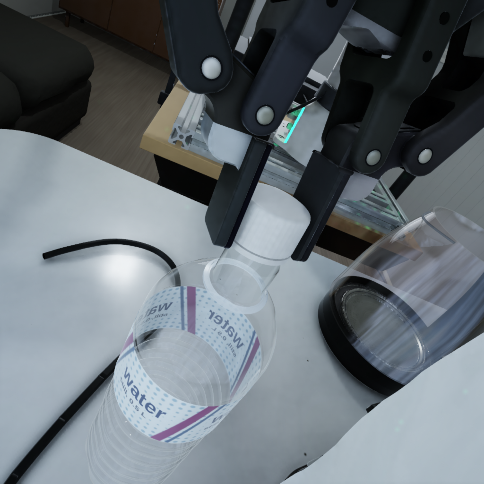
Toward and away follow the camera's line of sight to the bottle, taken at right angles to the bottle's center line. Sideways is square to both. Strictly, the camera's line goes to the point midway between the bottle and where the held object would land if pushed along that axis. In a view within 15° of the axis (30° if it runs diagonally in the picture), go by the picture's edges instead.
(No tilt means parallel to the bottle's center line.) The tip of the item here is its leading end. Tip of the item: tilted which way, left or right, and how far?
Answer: 4° to the right

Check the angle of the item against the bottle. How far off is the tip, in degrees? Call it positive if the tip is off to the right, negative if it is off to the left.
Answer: +4°

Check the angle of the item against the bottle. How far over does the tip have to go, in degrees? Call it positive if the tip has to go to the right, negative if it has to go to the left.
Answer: -4°

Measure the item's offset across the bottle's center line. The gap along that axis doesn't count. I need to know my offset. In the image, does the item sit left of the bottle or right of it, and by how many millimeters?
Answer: Left of it, 2.0 mm

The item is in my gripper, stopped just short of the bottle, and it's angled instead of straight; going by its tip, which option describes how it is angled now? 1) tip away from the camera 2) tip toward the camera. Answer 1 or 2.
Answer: 2

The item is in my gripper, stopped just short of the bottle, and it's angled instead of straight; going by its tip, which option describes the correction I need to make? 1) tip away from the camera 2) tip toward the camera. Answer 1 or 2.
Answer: 1

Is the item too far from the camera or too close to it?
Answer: Too far from the camera, by 1.4 mm.
